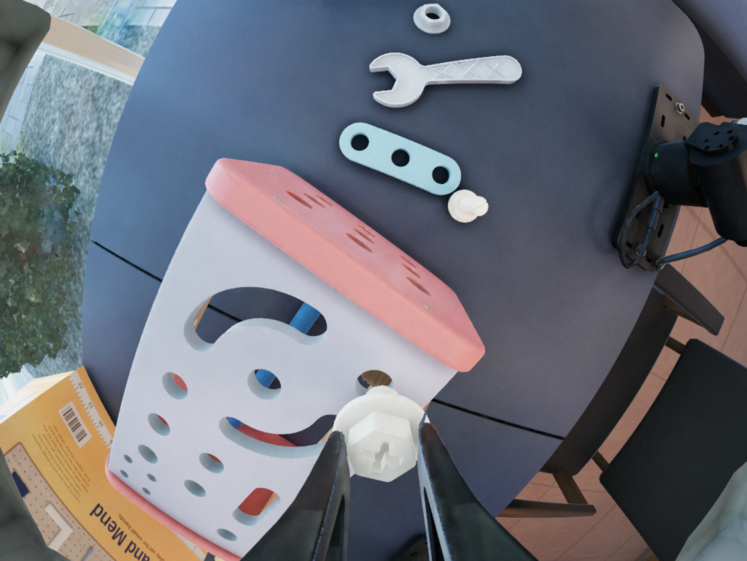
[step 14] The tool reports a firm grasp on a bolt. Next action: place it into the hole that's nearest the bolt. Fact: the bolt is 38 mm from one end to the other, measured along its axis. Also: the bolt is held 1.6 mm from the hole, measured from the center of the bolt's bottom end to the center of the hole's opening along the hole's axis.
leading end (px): [381, 398]
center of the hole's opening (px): [374, 386]
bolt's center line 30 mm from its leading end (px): [380, 442]
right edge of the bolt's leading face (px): [397, 398]
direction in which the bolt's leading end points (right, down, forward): [0.02, -0.17, 0.99]
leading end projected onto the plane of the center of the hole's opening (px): [381, 396]

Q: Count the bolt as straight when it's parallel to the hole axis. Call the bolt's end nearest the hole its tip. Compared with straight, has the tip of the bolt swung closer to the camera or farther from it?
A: farther

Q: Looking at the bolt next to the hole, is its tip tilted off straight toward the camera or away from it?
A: Its tip is tilted off away from the camera.

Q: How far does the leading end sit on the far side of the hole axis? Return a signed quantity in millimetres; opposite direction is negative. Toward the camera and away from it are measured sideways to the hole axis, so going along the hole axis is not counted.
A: 4.4

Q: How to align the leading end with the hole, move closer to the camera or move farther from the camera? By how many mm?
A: closer, 4.4 mm

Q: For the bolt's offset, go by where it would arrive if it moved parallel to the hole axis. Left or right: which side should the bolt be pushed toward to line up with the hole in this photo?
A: left
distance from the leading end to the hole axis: 5.3 mm
